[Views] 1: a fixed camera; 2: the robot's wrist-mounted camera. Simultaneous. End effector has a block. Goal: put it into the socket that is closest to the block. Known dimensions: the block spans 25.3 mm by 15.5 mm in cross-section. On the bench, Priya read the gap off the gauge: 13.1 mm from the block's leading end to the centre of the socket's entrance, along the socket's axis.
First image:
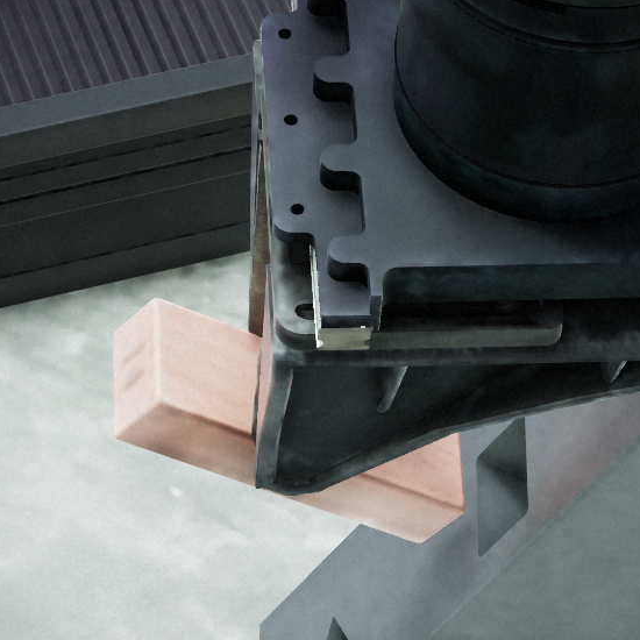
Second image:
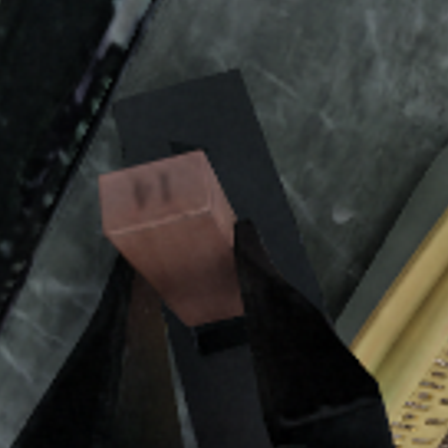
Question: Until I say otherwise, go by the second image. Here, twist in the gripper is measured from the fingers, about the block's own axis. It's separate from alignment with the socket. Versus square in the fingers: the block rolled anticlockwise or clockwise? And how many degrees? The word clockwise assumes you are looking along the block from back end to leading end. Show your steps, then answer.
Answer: Across its leading end, its midline runs from [182, 304] to [264, 285]
Square in the fingers, that would run from [182, 305] to [263, 284]
So it's rolled about 2° clockwise
So: clockwise, 2°
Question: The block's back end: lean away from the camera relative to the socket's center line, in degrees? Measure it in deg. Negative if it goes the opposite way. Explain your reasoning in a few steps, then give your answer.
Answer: If it were straight, the block would be seen about 24° from end-on
It's seen about 21° from end-on
Its back end leans 24 - 21 = 3° nearer to the camera, so its leading end points further from the camera
So: -3
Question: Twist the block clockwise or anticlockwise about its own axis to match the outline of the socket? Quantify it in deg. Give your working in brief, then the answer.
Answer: Across its leading end, its midline runs from [182, 304] to [264, 285]
Matched to the socket, that would run from [183, 308] to [263, 281]
So it's rolled about 6° clockwise
So: anticlockwise, 6°
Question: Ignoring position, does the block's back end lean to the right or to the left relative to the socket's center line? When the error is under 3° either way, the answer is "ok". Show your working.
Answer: Leading end at [223, 295]
50 mm back along its center line: [181, 234]
If it were straight, that would be at [205, 215]
The difference has a component of 27.6 px to the left
At about 4.06 px/mm, that's 27.6 / 4.06 = 6.8 mm
Its back end leans asin(6.8 / 50) = 8° that way, so its leading end points to the right
So: left
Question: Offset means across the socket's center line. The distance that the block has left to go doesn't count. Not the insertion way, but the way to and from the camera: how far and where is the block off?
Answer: 3.2 mm too far from the camera
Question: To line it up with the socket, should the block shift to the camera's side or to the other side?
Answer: the camera's side
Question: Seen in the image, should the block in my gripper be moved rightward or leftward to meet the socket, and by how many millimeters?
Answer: Rightward, 2.1 mm
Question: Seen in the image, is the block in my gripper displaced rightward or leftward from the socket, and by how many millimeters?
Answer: Leftward, 2.1 mm
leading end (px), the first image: [440, 476]
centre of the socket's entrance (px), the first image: [501, 484]
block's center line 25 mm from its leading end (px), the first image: [342, 441]
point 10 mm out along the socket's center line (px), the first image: [461, 466]
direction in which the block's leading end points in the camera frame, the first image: [0.81, 0.31, 0.50]
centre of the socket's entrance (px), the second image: [235, 319]
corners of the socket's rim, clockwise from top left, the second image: [185, 306], [269, 282], [286, 332], [199, 357]
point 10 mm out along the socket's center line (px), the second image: [232, 307]
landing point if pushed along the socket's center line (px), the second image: [226, 311]
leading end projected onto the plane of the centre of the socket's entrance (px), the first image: [492, 499]
